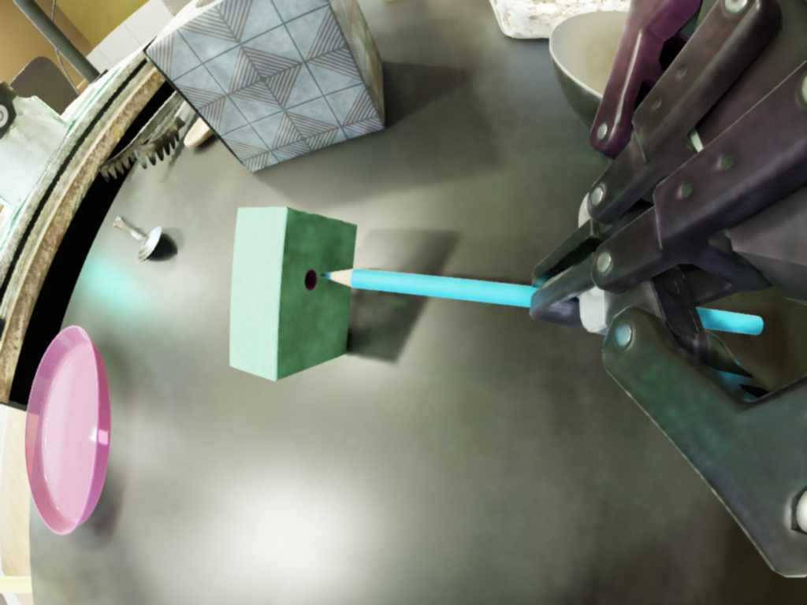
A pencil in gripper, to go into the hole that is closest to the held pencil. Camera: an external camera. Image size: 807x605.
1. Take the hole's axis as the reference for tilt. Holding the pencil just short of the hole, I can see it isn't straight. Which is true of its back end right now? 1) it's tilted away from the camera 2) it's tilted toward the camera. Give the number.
1

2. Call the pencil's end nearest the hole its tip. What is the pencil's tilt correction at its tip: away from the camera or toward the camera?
The tip needs 4° away from the camera.

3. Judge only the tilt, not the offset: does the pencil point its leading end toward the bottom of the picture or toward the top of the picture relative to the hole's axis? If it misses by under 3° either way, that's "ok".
ok

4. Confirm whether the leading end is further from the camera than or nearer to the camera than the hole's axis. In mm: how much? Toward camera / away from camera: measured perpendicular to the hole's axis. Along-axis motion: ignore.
0.5 mm further

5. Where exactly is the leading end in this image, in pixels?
x=320, y=274

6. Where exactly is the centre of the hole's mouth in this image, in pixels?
x=310, y=279

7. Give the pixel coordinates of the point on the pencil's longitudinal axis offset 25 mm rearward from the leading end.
x=380, y=280

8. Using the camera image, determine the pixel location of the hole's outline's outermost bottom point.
x=309, y=289

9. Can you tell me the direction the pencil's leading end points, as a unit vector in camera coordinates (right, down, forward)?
[-0.96, -0.11, 0.27]

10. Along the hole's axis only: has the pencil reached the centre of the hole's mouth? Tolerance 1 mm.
no

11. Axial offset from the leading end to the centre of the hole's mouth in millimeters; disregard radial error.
4.1 mm

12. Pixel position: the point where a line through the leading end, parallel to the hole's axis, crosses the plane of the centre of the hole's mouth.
x=312, y=273
